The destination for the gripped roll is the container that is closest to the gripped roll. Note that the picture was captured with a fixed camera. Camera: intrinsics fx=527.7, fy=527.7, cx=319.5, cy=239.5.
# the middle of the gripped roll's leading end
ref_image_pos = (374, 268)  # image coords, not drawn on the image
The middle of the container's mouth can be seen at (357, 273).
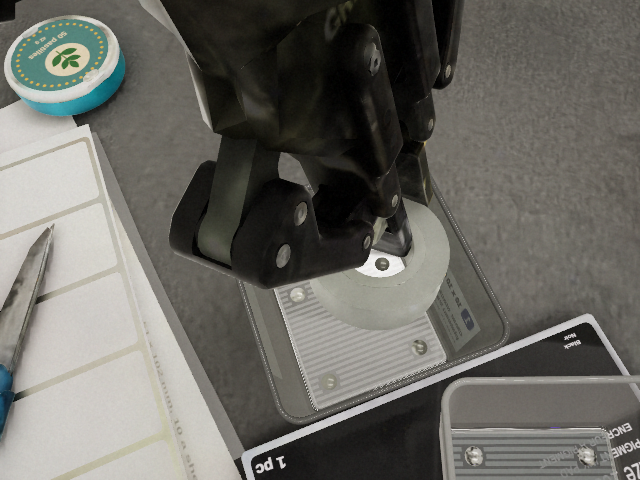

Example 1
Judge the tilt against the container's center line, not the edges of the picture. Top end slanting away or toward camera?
away
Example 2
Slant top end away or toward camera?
toward
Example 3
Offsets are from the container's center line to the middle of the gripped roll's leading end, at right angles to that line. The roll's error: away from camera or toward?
Toward the camera.
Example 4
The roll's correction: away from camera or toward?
Away from the camera.
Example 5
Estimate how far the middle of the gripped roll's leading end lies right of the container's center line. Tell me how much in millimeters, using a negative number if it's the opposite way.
7
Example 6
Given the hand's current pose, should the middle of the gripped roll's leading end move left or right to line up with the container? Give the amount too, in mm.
Left, 7 mm
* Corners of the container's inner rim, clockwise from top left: (220, 217), (414, 150), (513, 337), (286, 424)
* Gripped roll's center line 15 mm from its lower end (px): (377, 250)
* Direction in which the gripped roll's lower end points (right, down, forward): [0.01, 0.52, 0.86]
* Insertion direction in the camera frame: [0.06, 0.41, 0.91]
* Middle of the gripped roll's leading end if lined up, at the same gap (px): (357, 265)
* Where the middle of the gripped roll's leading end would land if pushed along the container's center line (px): (373, 276)
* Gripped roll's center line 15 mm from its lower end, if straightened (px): (375, 254)
